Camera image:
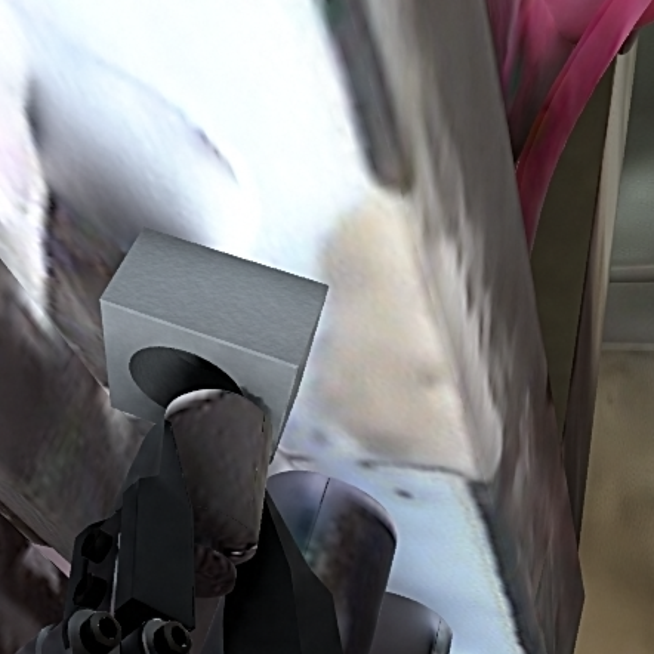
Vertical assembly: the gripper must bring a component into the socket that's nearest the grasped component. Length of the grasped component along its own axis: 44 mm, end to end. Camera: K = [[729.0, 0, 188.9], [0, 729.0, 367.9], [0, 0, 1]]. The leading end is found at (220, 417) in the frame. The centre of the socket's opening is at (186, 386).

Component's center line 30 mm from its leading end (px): (197, 524)
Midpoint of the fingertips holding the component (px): (202, 458)
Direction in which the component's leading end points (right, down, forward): [0.19, -0.72, 0.66]
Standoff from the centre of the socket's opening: 4.7 mm

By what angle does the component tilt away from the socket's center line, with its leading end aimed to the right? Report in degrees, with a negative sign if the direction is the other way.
-9

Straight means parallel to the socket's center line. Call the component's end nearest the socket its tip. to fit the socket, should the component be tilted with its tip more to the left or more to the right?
right

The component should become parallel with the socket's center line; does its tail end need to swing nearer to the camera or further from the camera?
Further

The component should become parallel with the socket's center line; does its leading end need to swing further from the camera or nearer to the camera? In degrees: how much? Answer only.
Nearer, 9 degrees
